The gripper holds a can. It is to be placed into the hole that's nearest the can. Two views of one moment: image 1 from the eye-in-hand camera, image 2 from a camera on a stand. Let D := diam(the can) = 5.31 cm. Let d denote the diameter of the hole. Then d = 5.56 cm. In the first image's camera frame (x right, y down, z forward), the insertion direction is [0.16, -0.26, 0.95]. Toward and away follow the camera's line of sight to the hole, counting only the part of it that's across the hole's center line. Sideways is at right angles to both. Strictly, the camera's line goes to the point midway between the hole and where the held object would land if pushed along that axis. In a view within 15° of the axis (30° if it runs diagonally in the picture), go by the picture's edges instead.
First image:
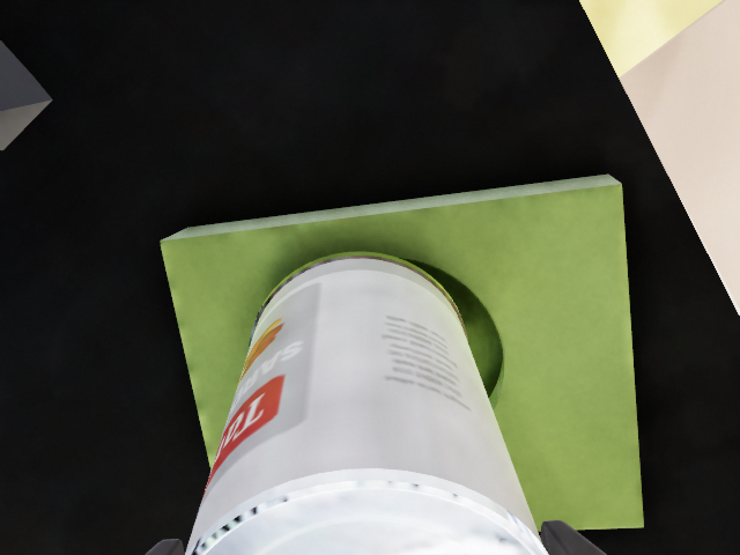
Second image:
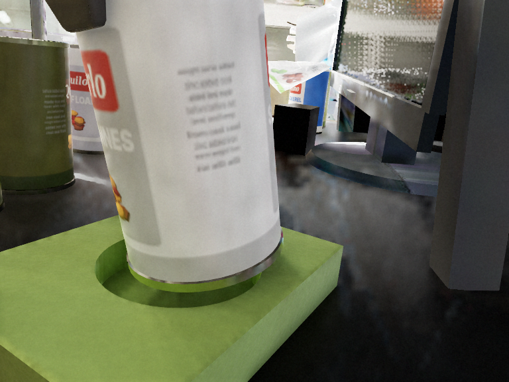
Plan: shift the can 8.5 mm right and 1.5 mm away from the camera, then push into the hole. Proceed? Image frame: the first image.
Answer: Not yet. Swing the can's rear end 11 degrees left, pivoting on its leading end. Then make that move, and push it straight in.
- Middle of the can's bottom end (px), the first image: (359, 355)
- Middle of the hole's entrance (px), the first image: (392, 365)
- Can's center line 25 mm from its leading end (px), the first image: (360, 407)
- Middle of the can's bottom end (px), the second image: (206, 245)
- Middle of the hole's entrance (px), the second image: (181, 261)
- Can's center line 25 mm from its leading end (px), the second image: (196, 178)
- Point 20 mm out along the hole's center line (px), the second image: (183, 206)
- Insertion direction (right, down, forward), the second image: [-0.09, 0.95, 0.29]
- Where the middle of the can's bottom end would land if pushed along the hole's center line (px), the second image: (205, 259)
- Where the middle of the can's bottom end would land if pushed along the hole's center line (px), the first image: (362, 347)
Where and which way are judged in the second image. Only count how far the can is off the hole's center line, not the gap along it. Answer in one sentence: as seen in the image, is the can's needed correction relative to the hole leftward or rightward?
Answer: Its needed correction is leftward.
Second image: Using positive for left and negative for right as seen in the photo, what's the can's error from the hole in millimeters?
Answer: -8.4 mm
